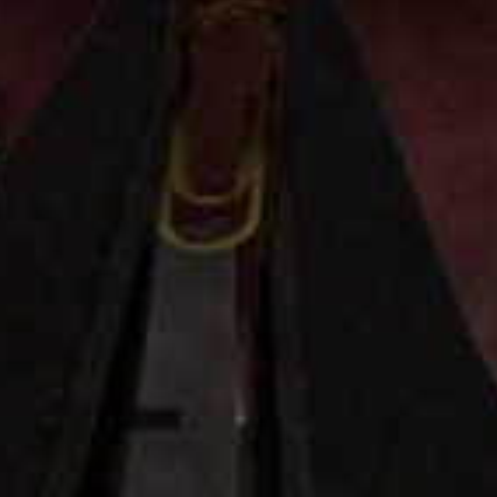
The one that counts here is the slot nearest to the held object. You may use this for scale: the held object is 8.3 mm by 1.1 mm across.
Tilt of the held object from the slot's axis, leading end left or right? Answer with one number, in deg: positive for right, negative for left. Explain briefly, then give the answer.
Leading end at (206, 247)
20 mm back along its center line: (221, 94)
If it were straight, that would be at (215, 111)
The difference has a component of 5.7 px right
At about 14.76 px/mm, that's 5.7 / 14.76 = 0.4 mm
Its rear end leans asin(0.4 / 20) = 1° that way, so its leading end points left
Answer: -1
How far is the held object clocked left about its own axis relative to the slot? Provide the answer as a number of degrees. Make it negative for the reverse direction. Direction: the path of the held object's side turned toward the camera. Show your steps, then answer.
Across its leading end, its midline runs from (170, 249) to (242, 245)
Matched to the slot, that would run from (170, 246) to (242, 247)
So it's rolled about 5° right
Answer: -5
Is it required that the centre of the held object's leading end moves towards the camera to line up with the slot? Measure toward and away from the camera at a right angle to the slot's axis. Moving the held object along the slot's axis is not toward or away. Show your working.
Leading end at (206, 247), slot at (135, 419)
Gap along the axis ≈ 29.0 mm
Pushed straight in, it lands at (198, 380)
Its miss has a component of 38.2 px away from the camera
Scale that way ≈ 9.67 px/mm
Offset = 38.2 / 9.67 = 4.0 mm
Answer: Yes
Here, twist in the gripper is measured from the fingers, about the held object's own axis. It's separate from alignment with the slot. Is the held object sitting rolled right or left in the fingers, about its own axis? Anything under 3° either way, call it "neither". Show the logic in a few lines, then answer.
Across its leading end, its midline runs from (170, 249) to (242, 245)
Square in the fingers, that would run from (171, 243) to (242, 250)
So it's rolled about 10° right
Answer: Right
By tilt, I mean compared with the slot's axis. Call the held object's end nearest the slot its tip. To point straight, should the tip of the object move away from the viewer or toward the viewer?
away
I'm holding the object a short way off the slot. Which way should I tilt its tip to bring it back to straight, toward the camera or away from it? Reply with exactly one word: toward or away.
away
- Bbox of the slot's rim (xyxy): [86, 408, 184, 430]
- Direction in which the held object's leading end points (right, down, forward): [-0.12, 0.57, 0.81]
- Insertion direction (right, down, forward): [-0.10, 0.51, 0.85]
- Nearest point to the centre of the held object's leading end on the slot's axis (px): (129, 291)
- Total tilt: 4°
